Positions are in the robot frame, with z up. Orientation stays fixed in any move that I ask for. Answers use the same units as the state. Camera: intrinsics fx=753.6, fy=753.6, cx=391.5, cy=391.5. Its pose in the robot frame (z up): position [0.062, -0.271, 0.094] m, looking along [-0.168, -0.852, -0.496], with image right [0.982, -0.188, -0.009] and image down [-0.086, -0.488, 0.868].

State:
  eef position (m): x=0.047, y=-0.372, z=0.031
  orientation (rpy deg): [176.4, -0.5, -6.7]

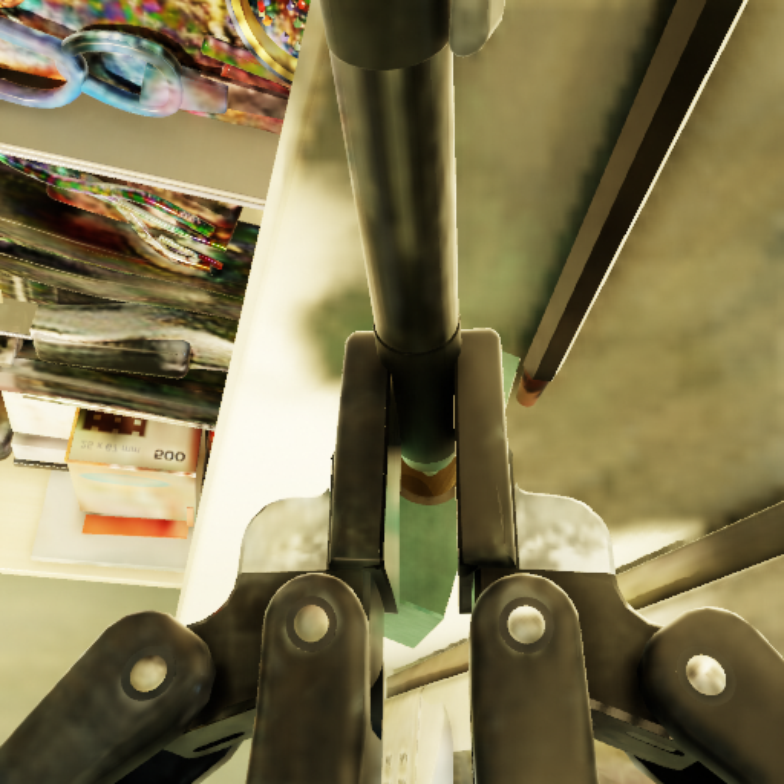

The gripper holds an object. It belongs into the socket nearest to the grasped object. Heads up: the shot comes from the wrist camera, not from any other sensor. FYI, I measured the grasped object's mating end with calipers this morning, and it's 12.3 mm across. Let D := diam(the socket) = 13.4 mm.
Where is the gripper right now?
x=0.047, y=-0.372, z=0.031

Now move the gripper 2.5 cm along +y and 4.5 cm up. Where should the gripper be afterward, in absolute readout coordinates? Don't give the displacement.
x=0.047, y=-0.347, z=0.076

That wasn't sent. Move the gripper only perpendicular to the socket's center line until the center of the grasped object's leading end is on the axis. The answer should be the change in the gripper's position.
x=0.000, y=0.000, z=-0.002
